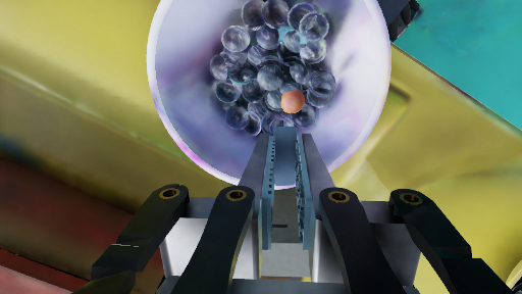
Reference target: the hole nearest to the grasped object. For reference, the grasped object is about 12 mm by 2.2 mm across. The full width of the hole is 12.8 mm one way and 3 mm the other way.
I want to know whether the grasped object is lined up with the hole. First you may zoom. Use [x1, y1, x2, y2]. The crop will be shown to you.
[180, 80, 370, 270]
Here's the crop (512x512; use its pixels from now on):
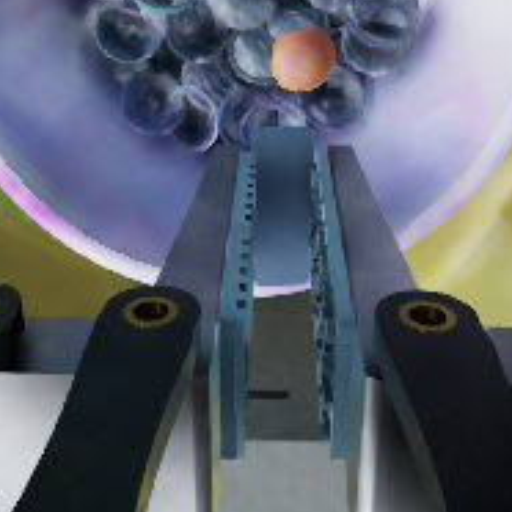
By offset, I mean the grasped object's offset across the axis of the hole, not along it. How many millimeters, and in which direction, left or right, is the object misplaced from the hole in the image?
3 mm, right
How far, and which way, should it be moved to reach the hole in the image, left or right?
3 mm left
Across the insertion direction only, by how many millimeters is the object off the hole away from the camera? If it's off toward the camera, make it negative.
-7 mm
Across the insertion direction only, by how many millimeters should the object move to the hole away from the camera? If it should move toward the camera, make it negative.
+7 mm
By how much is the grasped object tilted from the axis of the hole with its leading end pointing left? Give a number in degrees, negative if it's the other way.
-1.1
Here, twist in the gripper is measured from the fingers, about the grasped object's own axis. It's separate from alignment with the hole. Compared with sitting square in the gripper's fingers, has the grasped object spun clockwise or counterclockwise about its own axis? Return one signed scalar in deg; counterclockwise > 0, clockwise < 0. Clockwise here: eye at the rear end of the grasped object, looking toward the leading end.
8.3
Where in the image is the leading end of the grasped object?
(281, 284)
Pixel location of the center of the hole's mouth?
(261, 394)
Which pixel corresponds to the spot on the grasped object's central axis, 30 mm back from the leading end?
(283, 150)
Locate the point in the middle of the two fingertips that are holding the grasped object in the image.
(282, 207)
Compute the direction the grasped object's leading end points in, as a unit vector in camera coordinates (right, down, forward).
[0.02, 0.91, 0.42]
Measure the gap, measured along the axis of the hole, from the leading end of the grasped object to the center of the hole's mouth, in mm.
35 mm
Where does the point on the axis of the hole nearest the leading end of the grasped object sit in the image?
(265, 266)
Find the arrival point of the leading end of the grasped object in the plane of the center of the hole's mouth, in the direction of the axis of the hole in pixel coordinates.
(275, 416)
